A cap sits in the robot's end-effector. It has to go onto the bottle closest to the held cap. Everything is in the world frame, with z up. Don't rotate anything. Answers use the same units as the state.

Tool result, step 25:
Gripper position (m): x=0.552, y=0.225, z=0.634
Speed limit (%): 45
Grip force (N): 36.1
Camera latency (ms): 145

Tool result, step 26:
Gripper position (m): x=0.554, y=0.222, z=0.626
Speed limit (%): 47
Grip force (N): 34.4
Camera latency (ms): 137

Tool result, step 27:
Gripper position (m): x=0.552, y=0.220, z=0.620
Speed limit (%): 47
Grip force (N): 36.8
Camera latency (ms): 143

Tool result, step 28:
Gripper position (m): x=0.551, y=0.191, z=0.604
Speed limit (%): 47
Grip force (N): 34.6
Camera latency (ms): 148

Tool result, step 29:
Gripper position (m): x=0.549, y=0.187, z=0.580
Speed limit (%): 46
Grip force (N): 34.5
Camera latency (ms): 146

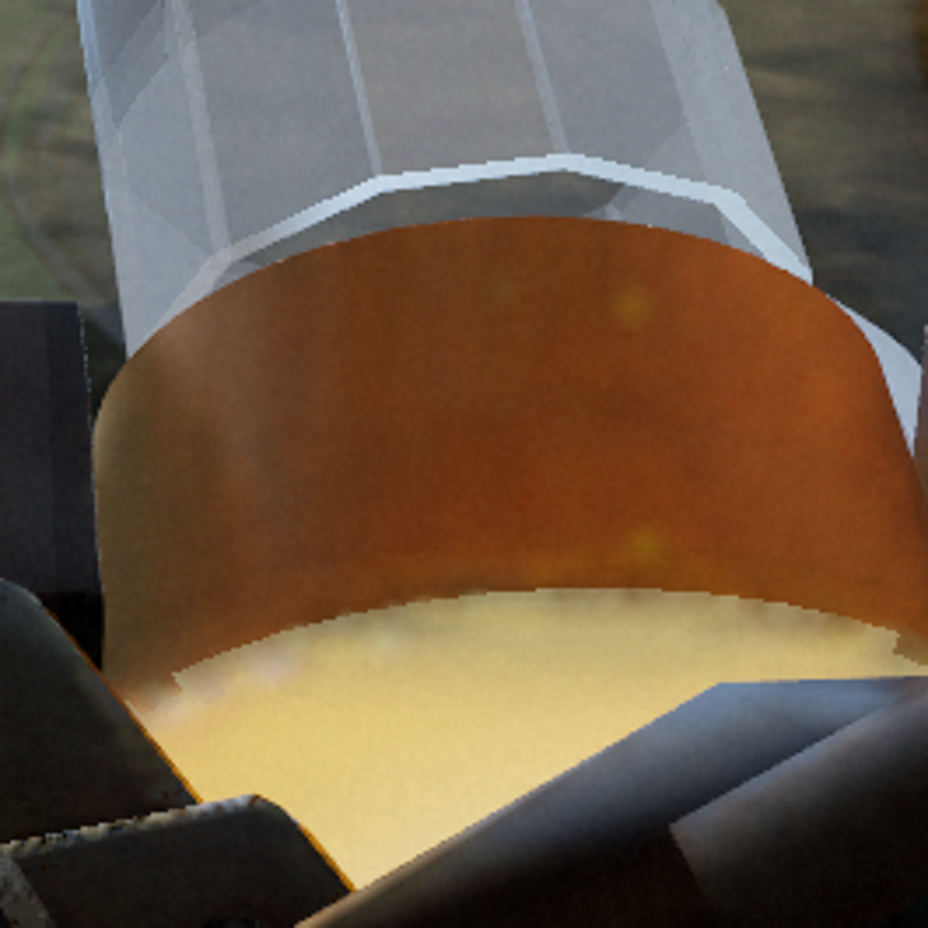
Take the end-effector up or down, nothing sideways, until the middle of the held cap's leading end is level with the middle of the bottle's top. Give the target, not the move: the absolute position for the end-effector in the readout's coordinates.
x=0.549, y=0.187, z=0.574
